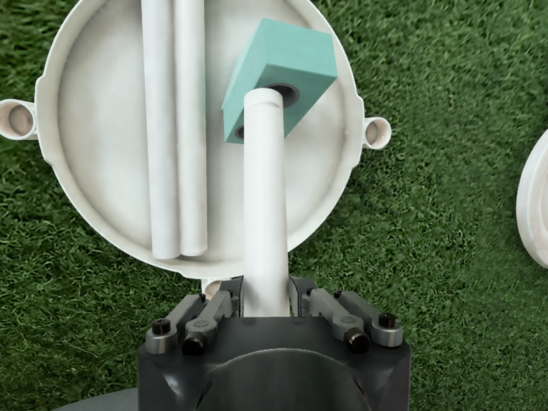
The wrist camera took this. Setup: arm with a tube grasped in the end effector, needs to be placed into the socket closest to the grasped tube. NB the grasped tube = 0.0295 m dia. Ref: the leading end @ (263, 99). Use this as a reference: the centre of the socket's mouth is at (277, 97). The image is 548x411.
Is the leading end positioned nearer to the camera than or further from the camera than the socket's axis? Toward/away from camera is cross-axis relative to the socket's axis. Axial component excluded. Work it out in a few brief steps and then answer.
Leading end at (263, 99), socket at (277, 97)
Gap along the axis ≈ 6.2 mm
Pushed straight in, it lands at (262, 92)
Its miss has a component of 6.2 px nearer to the camera
Scale that way ≈ 0.74 px/mm
Offset = 6.2 / 0.74 = 8.4 mm
Answer: Nearer
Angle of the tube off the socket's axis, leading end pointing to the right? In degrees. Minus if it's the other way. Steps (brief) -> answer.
Leading end at (263, 99)
50 mm back along its center line: (264, 159)
If it were straight, that would be at (268, 159)
The difference has a component of 3.9 px to the left
At about 1.37 px/mm, that's 3.9 / 1.37 = 2.8 mm
Its rear end leans asin(2.8 / 50) = 3° that way, so its leading end points to the right
Answer: 3
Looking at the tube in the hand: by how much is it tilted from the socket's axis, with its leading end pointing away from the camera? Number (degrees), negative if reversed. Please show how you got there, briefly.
Leading end at (263, 99)
50 mm back along its center line: (264, 159)
If it were straight, that would be at (268, 159)
The difference has a component of 0.1 px nearer to the camera
At about 0.55 px/mm, that's 0.1 / 0.55 = 0.2 mm
Its rear end leans asin(0.2 / 50) = 0° that way
Answer: 0
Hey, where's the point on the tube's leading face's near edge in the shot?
(261, 87)
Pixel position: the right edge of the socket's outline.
(296, 95)
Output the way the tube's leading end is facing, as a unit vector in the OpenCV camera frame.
[-0.02, -0.96, 0.27]
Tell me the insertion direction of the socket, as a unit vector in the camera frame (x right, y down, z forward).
[-0.08, -0.96, 0.27]
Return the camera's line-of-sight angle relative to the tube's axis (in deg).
57°
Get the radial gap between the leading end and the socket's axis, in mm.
13.6 mm
